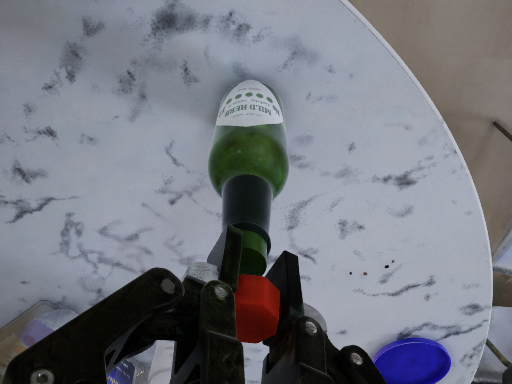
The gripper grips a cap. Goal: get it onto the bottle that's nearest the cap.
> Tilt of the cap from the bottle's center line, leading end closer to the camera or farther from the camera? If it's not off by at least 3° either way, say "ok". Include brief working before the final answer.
Leading end at [249, 296]
10 mm back along its center line: [248, 315]
If it were straight, that would be at [249, 315]
The difference has a component of 0.1 px closer to the camera
At about 1.8 px/mm, that's 0.1 / 1.8 = 0.1 mm
Its back end leans asin(0.1 / 10) = 1° that way, so its leading end points farther from the camera
Answer: ok

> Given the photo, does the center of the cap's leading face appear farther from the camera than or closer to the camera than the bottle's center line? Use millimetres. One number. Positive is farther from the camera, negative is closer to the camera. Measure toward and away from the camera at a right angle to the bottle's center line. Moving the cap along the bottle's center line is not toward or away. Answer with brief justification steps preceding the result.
Leading end at [249, 296], bottle at [243, 265]
Gap along the axis ≈ 15.9 mm
Pushed straight on, it lands at [250, 269]
Its miss has a component of 3.3 px farther from the camera
Scale that way ≈ 1.74 px/mm
Offset = 3.3 / 1.74 = 1.9 mm
Answer: 1.9

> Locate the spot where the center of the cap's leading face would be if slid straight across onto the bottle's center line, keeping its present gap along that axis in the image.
[242, 292]

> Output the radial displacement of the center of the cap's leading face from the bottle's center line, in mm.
3.7 mm

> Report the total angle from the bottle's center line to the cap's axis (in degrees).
1°
